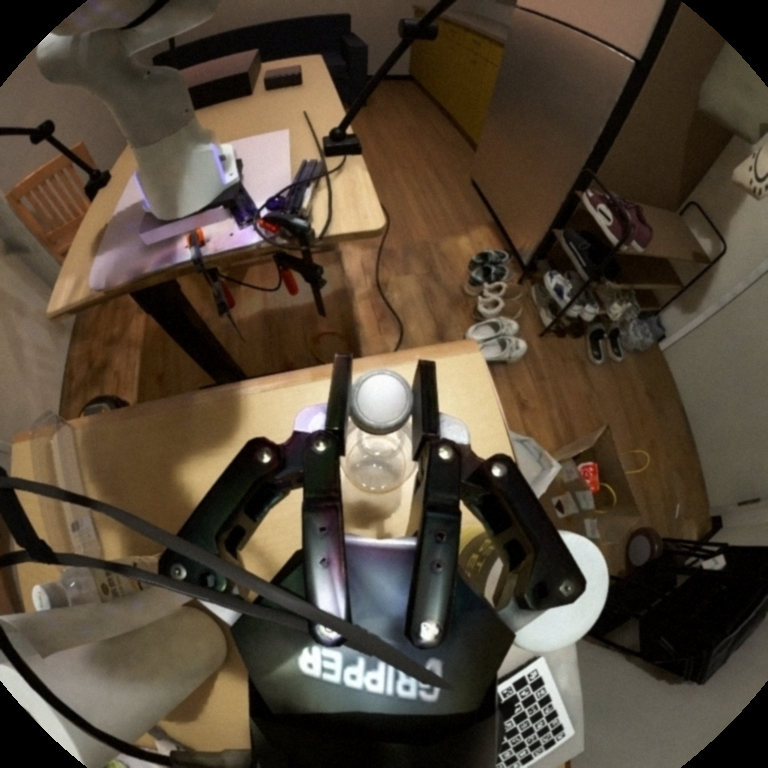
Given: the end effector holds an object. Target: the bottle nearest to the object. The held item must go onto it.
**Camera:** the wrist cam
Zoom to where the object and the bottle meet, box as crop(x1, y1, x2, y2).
crop(320, 360, 440, 480)
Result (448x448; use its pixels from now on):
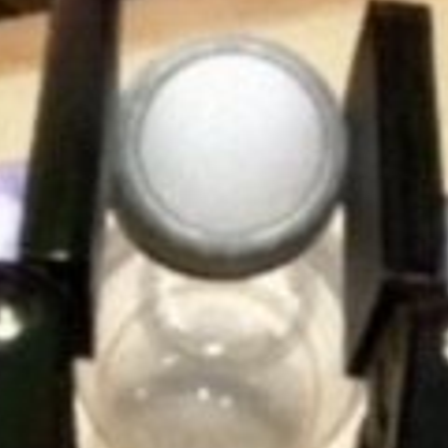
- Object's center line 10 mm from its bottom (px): (230, 145)
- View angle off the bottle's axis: 12 deg
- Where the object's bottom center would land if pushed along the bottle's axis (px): (211, 272)
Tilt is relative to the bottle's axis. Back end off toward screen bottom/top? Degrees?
Toward screen bottom, 8°
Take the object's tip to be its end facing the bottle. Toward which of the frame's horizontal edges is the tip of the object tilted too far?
Toward the top edge
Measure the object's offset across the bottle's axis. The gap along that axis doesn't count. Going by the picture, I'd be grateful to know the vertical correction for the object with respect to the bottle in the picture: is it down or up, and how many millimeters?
Down, 1 mm
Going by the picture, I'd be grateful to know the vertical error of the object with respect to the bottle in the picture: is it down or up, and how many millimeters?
Up, 1 mm
